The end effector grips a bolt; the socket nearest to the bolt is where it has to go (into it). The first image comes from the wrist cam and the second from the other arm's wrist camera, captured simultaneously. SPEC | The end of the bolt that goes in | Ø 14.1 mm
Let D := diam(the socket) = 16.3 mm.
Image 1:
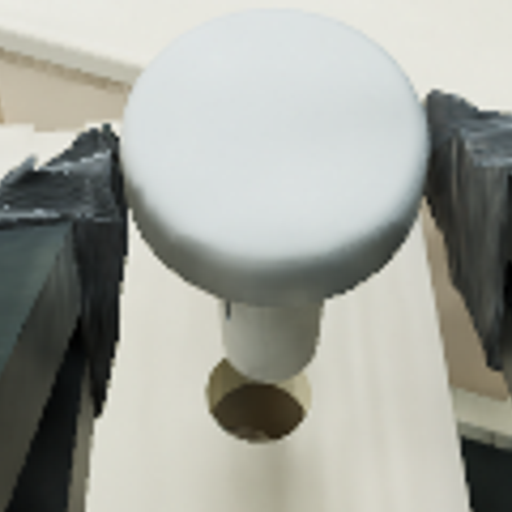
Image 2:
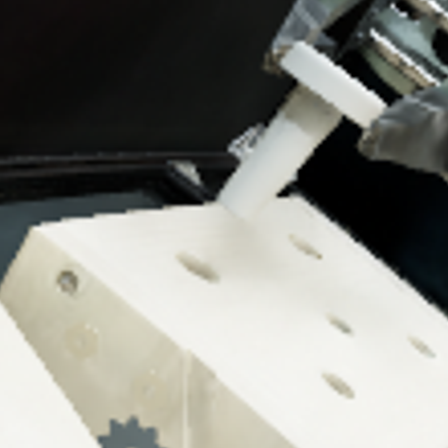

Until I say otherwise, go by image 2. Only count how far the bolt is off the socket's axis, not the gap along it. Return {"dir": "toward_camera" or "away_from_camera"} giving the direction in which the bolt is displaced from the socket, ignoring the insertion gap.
{"dir": "away_from_camera"}
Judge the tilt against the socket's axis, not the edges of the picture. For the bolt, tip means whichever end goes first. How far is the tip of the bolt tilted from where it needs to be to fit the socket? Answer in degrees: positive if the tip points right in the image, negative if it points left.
-3°
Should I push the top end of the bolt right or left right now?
Left
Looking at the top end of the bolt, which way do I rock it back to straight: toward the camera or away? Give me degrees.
Toward the camera, 7°
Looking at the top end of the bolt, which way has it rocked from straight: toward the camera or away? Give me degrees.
Away from the camera, 7°
